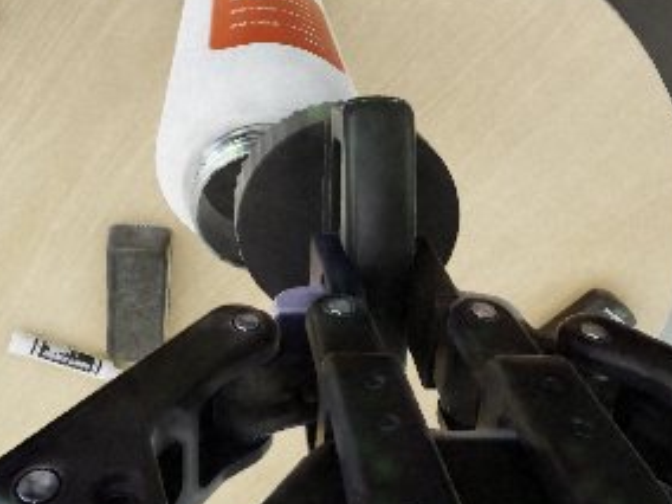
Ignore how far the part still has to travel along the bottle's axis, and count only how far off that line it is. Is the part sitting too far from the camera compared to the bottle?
No
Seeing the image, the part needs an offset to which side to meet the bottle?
The left
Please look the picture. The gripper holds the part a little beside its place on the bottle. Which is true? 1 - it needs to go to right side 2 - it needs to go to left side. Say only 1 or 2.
2
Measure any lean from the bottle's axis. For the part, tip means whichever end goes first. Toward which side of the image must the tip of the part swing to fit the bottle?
Right
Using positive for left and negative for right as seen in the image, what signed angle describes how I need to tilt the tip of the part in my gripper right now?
-2°
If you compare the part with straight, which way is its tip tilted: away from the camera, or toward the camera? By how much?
Away from the camera, 14 degrees
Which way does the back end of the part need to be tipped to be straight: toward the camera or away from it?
The back end needs to be tipped away from the camera.
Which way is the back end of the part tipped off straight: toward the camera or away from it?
The back end is tipped toward the camera.
